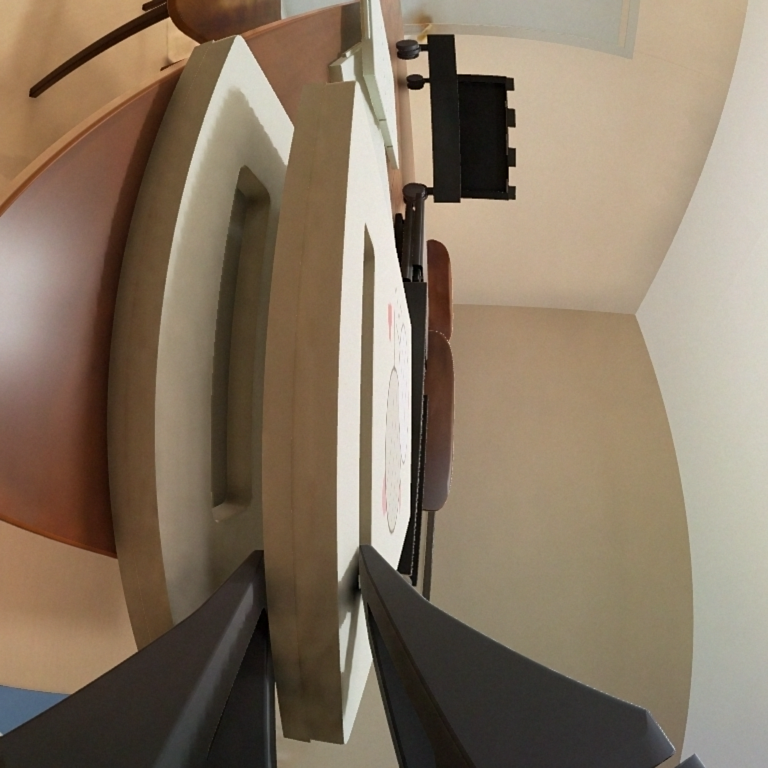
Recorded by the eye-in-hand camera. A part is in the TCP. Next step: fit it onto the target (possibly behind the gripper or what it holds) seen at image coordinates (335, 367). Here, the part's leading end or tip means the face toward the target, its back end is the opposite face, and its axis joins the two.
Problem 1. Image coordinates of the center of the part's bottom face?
(369, 415)

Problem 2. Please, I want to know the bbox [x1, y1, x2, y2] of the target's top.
[189, 28, 378, 687]

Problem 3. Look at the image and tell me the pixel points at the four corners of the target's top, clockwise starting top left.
(240, 28), (378, 285), (372, 479), (189, 687)

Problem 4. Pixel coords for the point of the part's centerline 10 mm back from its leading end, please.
(387, 415)

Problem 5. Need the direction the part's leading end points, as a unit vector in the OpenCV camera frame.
[-0.99, 0.00, 0.12]

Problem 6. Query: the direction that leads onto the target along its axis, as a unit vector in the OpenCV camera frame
[-0.99, -0.03, 0.13]

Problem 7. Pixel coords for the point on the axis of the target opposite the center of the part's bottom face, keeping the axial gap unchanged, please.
(368, 368)

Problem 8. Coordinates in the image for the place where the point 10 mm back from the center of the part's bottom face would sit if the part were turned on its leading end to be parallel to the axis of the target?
(387, 416)

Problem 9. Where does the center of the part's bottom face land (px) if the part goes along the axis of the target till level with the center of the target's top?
(337, 414)

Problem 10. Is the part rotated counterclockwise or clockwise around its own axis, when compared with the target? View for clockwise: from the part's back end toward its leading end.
clockwise

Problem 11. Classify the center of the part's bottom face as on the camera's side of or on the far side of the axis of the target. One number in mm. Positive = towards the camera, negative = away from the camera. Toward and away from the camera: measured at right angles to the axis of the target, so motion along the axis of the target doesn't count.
-9

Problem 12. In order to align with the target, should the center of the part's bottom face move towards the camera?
yes

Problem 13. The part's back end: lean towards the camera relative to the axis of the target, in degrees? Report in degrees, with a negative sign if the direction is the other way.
-0.9

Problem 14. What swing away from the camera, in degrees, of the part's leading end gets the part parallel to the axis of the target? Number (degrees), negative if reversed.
0.9

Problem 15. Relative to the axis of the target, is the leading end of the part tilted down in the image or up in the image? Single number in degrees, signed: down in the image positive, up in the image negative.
1.8

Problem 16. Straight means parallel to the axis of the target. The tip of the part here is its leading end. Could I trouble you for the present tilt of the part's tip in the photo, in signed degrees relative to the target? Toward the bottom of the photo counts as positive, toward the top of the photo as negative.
+1.8°

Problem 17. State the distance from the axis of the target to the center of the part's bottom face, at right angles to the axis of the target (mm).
27
